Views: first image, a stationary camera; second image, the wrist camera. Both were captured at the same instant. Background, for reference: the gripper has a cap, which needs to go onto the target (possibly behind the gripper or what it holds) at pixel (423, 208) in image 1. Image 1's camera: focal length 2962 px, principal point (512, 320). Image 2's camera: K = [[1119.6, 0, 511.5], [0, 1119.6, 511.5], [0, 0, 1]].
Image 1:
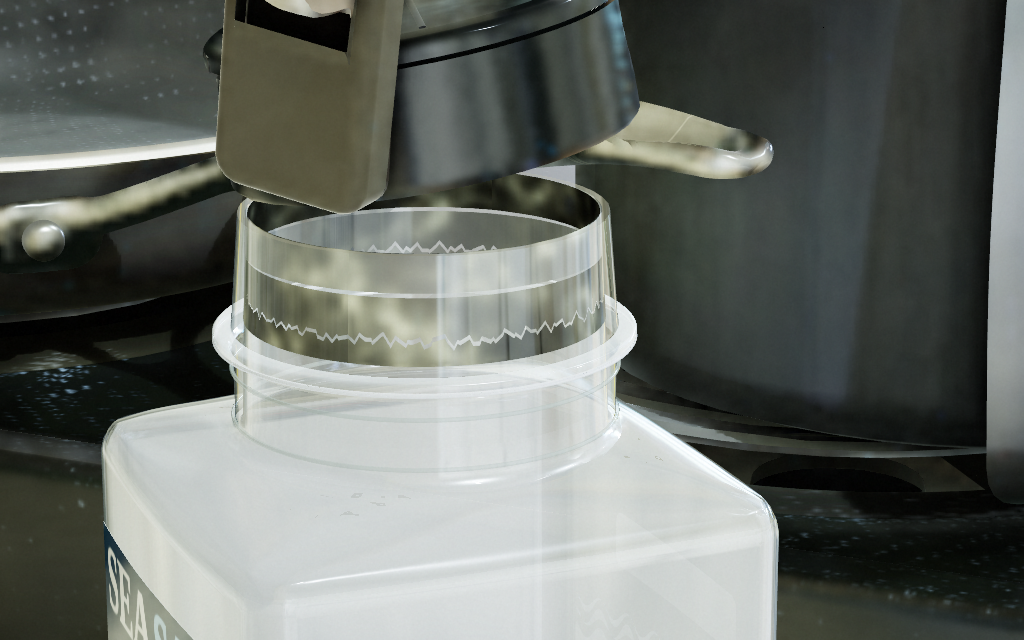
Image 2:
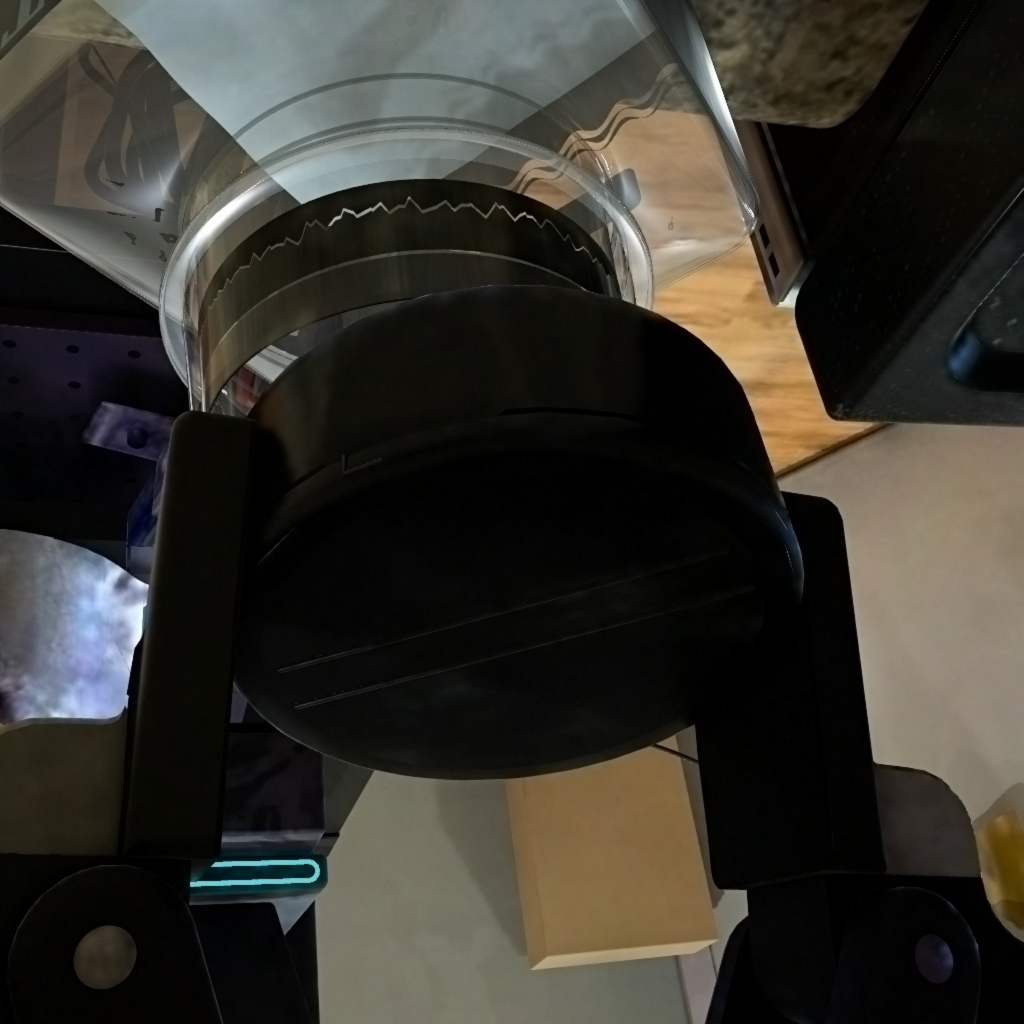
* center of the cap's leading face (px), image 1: (435, 145)
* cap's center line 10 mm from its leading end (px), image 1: (421, 71)
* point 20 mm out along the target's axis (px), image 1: (422, 56)
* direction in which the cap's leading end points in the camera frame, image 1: [0.18, 0.95, 0.27]
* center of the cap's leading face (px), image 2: (497, 492)
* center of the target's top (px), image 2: (426, 443)
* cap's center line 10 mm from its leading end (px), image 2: (506, 567)
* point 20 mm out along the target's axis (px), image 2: (445, 610)
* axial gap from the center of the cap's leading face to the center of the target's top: 6.9 mm
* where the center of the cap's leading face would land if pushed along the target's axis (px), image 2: (489, 438)
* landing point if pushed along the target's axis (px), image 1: (436, 196)

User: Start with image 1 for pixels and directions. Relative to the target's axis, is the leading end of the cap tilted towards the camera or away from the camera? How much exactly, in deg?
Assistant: 0 degrees

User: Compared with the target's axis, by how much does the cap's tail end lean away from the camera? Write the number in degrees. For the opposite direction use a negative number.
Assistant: 0

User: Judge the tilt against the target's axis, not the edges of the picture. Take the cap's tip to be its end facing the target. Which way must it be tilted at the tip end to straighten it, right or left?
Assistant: left

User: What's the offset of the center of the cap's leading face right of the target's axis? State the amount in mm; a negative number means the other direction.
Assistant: 1.7

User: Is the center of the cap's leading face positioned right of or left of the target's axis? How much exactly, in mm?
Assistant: 1.7 mm right

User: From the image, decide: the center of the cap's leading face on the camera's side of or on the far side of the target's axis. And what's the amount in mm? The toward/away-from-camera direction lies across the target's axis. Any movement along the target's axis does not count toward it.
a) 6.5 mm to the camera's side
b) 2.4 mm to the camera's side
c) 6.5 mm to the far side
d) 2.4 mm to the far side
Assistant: c

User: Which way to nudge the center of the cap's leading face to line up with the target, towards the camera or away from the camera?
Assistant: towards

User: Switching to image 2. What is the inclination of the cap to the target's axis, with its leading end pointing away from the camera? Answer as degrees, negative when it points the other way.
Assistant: 10

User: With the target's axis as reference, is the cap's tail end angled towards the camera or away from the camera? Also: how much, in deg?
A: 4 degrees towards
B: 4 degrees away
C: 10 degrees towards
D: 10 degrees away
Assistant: C
